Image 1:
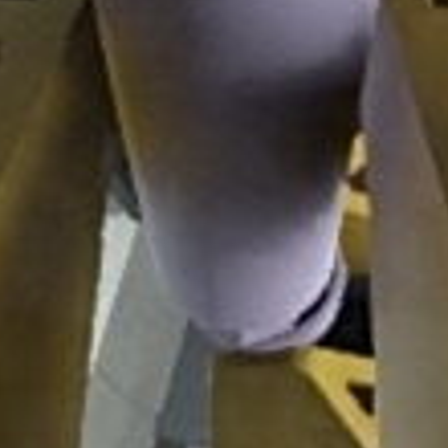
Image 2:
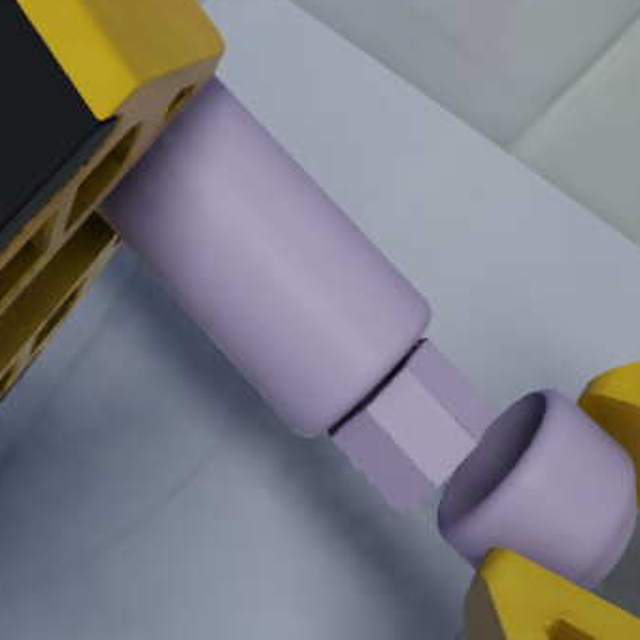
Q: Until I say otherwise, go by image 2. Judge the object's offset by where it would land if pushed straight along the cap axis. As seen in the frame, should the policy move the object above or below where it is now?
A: Above

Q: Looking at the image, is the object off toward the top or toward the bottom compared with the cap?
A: It's off toward the bottom of the image.

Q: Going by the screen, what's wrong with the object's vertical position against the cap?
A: It's low

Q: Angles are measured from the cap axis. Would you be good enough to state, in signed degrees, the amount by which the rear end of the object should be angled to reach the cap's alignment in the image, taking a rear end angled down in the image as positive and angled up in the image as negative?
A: +4°

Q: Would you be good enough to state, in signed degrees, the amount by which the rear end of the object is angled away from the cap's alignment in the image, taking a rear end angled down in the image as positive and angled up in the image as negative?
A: -4°

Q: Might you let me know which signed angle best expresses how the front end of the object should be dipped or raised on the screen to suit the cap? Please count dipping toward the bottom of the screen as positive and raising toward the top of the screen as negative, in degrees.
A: -4°

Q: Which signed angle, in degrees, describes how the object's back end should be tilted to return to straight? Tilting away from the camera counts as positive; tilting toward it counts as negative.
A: -2°

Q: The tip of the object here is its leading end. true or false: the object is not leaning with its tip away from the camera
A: true

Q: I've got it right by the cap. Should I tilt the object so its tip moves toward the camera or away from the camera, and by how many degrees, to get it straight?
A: Tip away from the camera, 2°
